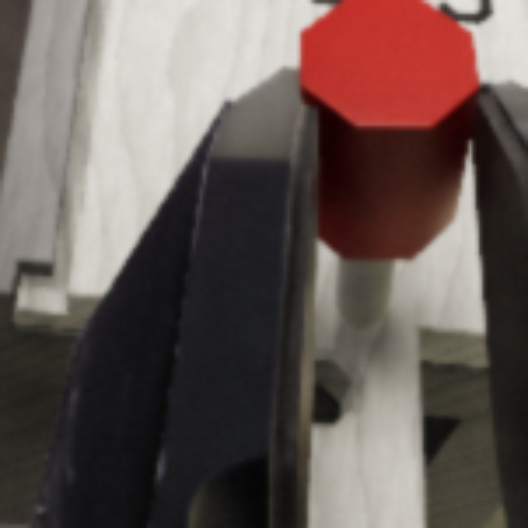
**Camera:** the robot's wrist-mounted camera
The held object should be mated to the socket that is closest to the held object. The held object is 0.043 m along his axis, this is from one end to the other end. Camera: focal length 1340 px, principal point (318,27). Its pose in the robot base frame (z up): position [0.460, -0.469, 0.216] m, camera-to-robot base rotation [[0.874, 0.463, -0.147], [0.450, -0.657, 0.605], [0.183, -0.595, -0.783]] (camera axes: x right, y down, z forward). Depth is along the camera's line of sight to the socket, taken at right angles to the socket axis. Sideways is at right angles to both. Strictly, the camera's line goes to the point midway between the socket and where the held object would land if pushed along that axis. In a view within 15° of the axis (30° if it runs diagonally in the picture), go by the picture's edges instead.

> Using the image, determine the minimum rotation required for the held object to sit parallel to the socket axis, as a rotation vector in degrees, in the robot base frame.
[1, 10, 0]

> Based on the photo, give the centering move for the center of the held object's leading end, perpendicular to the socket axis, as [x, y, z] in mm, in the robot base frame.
[-0.1, -7.6, 0.0]

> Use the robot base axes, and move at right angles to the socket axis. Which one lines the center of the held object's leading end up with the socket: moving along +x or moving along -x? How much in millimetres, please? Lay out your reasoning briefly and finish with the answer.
Move right ≈ -0.4 mm, along [1.00, 0.04, 0.00]
Move farther from the camera ≈ -7.6 mm, along [-0.04, 1.00, 0.00]
x: -0.4 × 1.0 + -7.6 × -0.04 = -0.1 mm
=> 0.1 mm -x

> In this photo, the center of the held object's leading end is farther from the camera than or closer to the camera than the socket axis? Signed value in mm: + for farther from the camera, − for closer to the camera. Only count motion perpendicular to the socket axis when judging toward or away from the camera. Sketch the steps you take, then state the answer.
Bottom at (360,319), socket at (322,387)
Gap along the axis ≈ 3.2 mm
Pushed straight in, it lands at (354,331)
Its miss has a component of 64.5 px farther from the camera
Scale that way ≈ 8.48 px/mm
Offset = 64.5 / 8.48 = 7.6 mm
=> +7.6

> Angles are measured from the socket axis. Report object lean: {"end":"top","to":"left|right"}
{"end":"top","to":"left"}
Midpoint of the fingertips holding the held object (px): (378,125)
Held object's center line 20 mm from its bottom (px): (371,213)
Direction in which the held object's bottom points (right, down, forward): [-0.03, 0.68, 0.73]
